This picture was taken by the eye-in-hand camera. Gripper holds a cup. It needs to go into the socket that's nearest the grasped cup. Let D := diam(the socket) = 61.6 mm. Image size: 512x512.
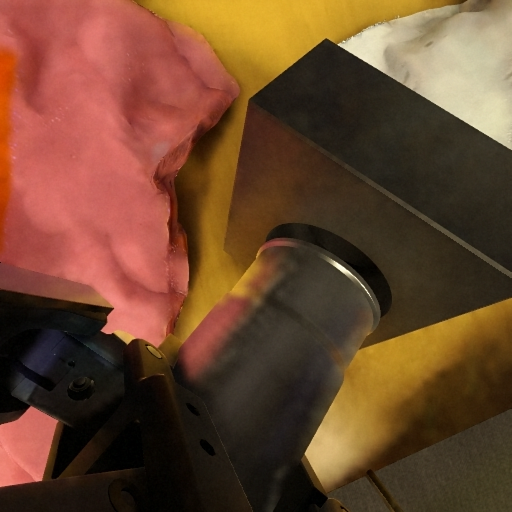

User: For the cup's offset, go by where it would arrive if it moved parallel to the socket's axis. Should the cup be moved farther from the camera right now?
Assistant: Yes
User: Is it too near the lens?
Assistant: Yes
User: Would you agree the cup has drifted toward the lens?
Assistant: Yes
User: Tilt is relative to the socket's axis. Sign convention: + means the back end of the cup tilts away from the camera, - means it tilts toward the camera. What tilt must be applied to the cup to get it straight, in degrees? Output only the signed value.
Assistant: +2
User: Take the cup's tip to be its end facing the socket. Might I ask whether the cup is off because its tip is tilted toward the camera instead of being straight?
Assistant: No
